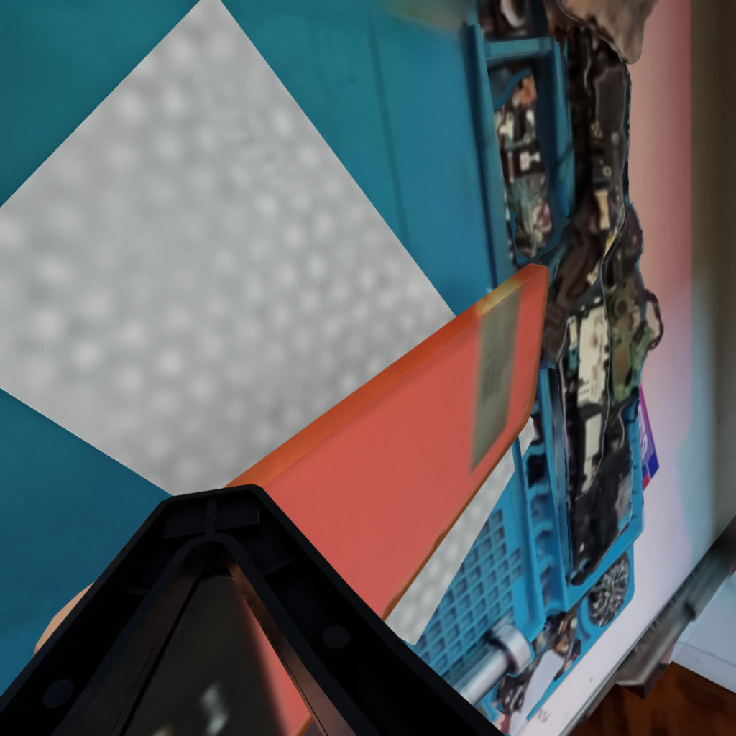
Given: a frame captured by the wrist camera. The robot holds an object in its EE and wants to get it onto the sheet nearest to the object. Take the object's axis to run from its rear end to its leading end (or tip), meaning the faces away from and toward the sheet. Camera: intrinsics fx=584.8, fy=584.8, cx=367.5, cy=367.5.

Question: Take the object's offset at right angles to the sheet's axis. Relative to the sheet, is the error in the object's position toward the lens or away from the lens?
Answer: Toward the lens

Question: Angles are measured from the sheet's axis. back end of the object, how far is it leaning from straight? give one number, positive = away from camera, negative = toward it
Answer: +19°

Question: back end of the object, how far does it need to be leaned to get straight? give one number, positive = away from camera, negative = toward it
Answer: -19°

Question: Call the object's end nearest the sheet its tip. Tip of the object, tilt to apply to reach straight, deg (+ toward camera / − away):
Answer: -19°

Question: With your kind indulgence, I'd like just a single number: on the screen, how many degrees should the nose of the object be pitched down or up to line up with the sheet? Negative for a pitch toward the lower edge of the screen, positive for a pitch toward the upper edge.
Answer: -2°

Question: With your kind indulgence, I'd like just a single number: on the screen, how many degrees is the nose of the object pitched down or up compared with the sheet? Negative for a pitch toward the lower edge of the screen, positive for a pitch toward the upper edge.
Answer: +2°

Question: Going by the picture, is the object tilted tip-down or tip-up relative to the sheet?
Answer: tip-up

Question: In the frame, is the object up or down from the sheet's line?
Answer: It's down from the line in the frame.

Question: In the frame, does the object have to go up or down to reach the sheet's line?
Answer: It has to go up in the frame.
